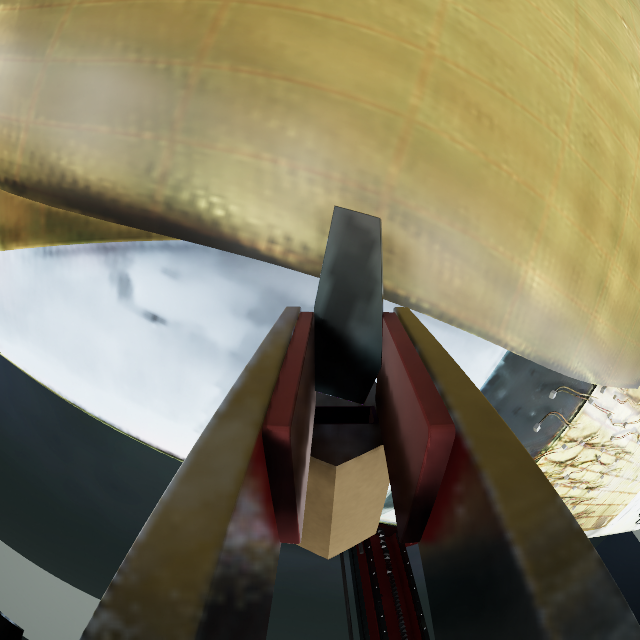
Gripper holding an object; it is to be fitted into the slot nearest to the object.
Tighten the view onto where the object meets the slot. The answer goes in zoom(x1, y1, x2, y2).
zoom(120, 110, 500, 490)
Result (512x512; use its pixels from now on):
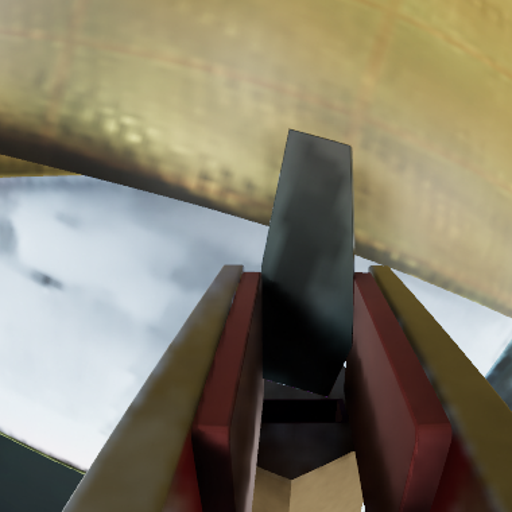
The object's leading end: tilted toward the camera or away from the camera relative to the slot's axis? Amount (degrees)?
toward, 12.2°
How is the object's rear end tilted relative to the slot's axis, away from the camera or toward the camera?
away
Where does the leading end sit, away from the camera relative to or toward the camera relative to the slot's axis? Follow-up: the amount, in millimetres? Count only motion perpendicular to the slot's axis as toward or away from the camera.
toward, 0.1 mm
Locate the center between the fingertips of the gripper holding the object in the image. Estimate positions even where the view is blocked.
(305, 334)
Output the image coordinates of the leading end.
(303, 391)
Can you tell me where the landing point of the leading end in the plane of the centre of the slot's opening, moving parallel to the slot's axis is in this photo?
(302, 412)
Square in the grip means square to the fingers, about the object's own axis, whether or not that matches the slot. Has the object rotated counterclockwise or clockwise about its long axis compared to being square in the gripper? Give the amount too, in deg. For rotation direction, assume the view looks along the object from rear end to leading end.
clockwise, 13.8°
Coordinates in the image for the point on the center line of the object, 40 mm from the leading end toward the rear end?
(314, 151)
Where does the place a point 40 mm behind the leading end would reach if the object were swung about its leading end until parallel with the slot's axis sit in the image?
(317, 149)
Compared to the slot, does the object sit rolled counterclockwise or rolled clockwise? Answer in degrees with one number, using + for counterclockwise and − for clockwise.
-17.8
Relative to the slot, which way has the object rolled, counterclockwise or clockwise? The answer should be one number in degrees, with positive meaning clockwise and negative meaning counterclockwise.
17.8
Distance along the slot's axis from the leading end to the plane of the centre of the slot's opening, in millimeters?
4.5 mm
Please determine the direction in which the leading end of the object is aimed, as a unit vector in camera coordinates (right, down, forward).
[-0.03, 0.99, 0.15]
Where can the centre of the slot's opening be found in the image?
(285, 411)
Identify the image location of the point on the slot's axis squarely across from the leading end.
(286, 390)
